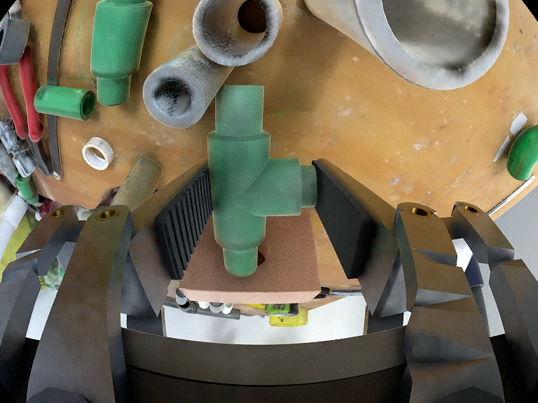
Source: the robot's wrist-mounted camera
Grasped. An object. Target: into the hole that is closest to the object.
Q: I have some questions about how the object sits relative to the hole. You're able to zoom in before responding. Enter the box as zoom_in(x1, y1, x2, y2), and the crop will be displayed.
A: zoom_in(110, 70, 400, 360)
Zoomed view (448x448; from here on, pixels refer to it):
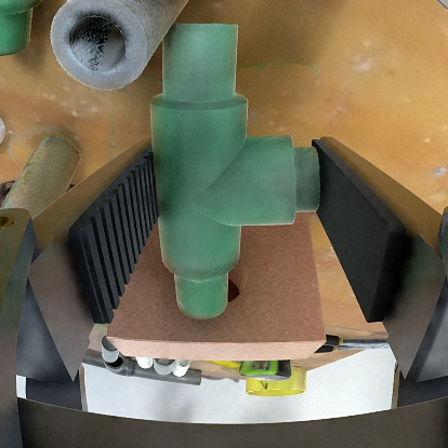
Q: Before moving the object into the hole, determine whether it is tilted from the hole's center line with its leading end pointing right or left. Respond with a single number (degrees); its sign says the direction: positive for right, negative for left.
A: 1
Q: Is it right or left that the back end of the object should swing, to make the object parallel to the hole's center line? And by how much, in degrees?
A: right, 1 degree
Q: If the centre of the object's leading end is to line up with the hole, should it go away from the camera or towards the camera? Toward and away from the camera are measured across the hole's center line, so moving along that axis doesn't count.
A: away
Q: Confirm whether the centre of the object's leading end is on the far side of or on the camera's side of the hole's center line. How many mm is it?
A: camera's side, 15.0 mm
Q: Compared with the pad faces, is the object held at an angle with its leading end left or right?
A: left
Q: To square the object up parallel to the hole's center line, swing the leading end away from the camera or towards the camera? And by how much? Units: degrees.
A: away, 22 degrees
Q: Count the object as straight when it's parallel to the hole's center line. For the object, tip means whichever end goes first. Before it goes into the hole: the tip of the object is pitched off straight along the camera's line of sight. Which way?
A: Toward the lens
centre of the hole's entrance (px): (212, 274)
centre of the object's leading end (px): (202, 301)
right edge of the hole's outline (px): (246, 273)
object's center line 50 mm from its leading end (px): (197, 189)
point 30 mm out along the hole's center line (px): (212, 237)
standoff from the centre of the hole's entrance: 5.6 mm
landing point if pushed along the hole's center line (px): (202, 306)
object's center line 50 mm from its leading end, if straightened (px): (199, 233)
